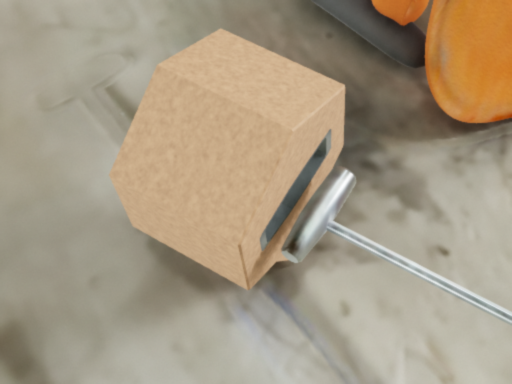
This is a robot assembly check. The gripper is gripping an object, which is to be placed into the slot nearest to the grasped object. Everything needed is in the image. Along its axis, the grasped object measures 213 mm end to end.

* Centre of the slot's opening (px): (297, 190)
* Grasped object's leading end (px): (304, 207)
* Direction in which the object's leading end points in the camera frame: [-0.85, -0.44, 0.31]
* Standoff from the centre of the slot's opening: 4.5 mm
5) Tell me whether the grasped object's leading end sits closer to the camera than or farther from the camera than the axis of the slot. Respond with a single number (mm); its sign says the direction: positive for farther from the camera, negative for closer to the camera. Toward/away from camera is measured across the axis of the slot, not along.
3.0
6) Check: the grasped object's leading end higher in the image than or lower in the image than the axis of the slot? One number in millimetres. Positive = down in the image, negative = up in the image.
4.1
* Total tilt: 1 degree
